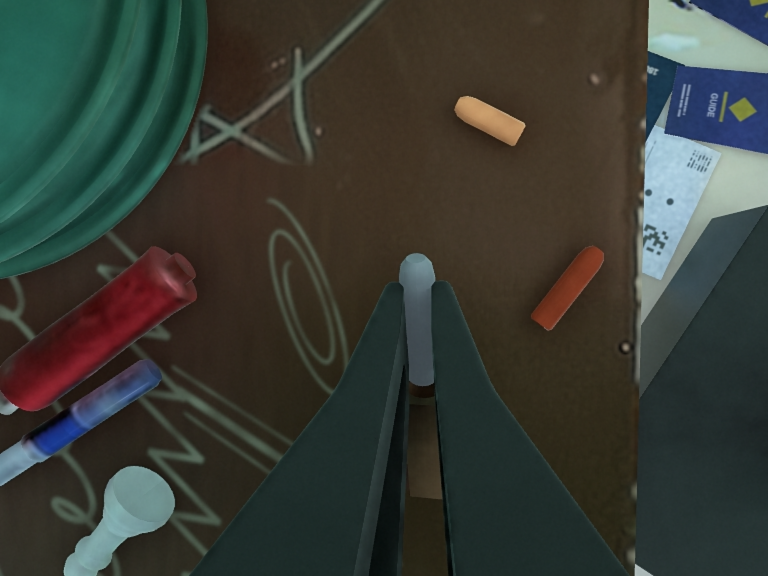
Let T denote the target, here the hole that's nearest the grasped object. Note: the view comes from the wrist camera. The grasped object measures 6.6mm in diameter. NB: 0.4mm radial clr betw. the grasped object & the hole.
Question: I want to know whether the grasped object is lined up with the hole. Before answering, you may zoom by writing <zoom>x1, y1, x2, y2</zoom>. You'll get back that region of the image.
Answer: <zoom>330, 210, 540, 420</zoom>
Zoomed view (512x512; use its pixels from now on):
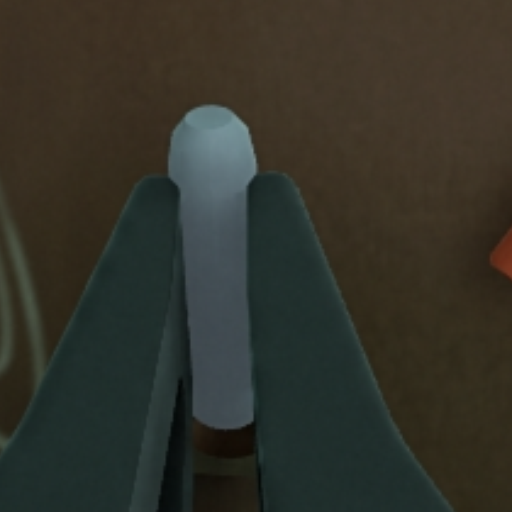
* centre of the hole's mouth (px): [231, 431]
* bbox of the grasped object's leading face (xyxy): [187, 382, 267, 433]
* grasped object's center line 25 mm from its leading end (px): [211, 151]
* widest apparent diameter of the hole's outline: 89 px
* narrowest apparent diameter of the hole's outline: 51 px
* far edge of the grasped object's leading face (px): [226, 382]
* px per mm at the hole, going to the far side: 6.8
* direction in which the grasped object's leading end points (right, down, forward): [0.08, 0.85, 0.53]
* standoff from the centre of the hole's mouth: 0.24 cm
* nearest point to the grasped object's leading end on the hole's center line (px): [230, 408]
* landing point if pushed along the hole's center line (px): [229, 430]
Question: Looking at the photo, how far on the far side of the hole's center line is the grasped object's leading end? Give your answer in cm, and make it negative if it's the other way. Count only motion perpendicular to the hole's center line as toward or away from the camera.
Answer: +0.02
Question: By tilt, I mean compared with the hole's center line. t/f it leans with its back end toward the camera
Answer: true
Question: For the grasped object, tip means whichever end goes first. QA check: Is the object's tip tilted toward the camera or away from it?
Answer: The tip is tilted 6° away from the camera.
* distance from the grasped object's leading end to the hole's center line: 0.03 cm
